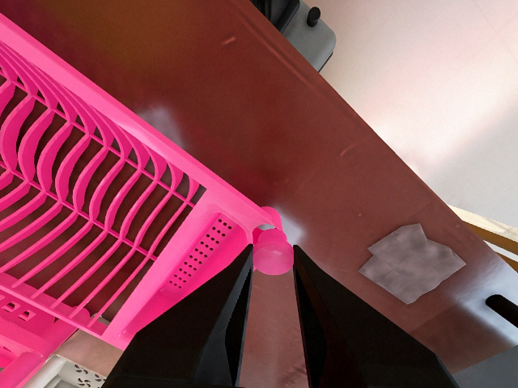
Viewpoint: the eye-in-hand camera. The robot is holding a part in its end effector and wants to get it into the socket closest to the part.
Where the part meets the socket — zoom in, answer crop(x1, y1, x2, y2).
crop(230, 180, 330, 280)
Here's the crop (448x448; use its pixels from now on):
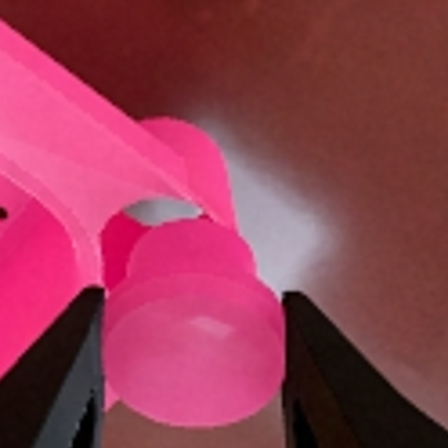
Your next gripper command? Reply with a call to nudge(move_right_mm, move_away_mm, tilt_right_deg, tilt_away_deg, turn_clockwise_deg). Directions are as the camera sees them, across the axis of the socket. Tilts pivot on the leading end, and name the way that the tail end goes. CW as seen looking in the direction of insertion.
nudge(-5.1, -0.4, 1, -9, 0)
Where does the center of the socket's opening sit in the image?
x=162, y=258
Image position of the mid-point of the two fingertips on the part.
x=192, y=321
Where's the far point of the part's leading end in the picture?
x=192, y=317
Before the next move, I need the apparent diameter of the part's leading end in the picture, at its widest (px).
128 px
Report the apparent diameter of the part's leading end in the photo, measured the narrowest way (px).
99 px
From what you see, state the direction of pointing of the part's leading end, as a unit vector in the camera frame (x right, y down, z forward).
[0.07, -0.44, 0.89]
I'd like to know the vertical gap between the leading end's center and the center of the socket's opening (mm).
2.9 mm
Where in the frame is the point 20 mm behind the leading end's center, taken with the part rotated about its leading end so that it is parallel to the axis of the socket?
x=196, y=348
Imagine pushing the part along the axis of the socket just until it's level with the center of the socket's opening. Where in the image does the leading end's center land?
x=191, y=260
